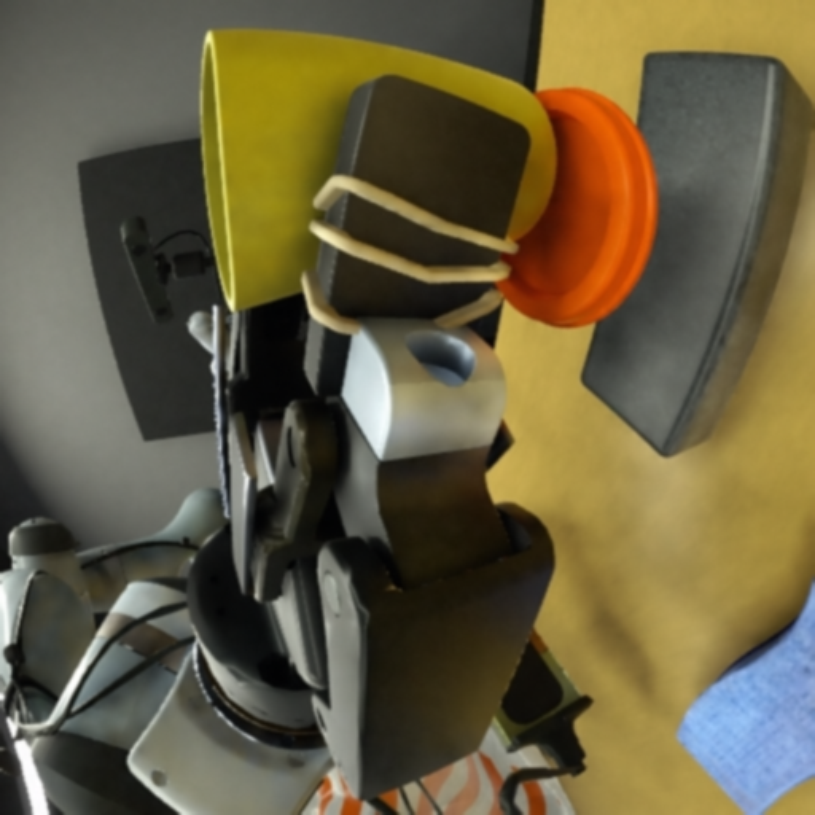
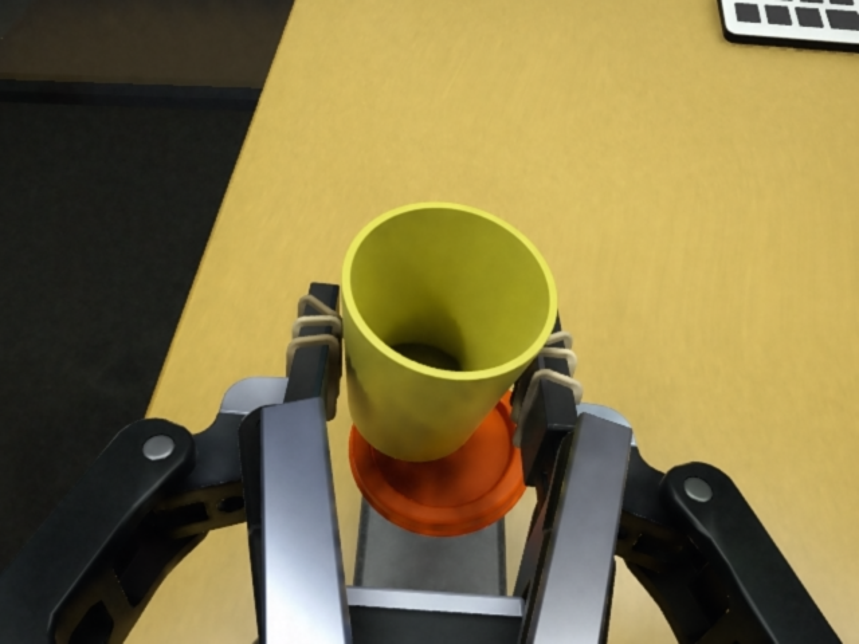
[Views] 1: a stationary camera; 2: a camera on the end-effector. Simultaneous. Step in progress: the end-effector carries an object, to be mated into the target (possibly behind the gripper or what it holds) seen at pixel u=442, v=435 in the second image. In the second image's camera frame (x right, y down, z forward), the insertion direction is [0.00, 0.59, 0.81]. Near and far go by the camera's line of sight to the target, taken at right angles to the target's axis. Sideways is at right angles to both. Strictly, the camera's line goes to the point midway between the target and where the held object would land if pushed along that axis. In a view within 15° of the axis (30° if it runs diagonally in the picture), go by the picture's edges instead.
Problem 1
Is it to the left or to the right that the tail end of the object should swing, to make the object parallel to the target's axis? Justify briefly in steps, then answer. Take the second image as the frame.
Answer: Leading end at [414, 399]
50 mm back along its center line: [448, 293]
If it were straight, that would be at [408, 283]
The difference has a component of 39.8 px to the right
At about 4.75 px/mm, that's 39.8 / 4.75 = 8.4 mm
Its tail end leans asin(8.4 / 50) = 10° that way, so its leading end points to the left
So: Left
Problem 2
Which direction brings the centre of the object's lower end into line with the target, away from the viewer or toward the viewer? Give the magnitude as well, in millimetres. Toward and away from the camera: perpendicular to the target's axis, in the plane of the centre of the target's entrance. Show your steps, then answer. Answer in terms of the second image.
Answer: The second image: leading end at [414, 399], target at [442, 435]
The first image: leading end at [491, 161], target at [536, 203]
Let g be the gap along the axis, d the offset away from the second image's camera, and s the offset to the right in the second image
s ≈ -7.6 mm
In the second image it looks 9.5 mm out along the axis: 0.44 g + 0.9 d + 0.04 s = 9.5
In the first image it looks 9.8 mm out along the axis: 0.8 g - 0.03 d - 0.6 s = 9.8
Solving: g = 6.8 mm, d = 7.6 mm
So: Toward, 7.6 mm
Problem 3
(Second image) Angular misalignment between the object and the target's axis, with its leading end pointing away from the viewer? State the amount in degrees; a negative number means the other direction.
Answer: 3
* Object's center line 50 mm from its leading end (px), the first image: [234, 168]
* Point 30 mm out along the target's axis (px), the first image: [393, 193]
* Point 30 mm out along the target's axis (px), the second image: [443, 379]
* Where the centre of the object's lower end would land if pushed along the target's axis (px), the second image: [414, 411]
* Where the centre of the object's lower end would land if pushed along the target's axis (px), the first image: [518, 165]
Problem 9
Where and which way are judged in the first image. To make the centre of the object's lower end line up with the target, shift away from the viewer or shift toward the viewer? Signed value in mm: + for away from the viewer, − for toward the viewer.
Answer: -7.7
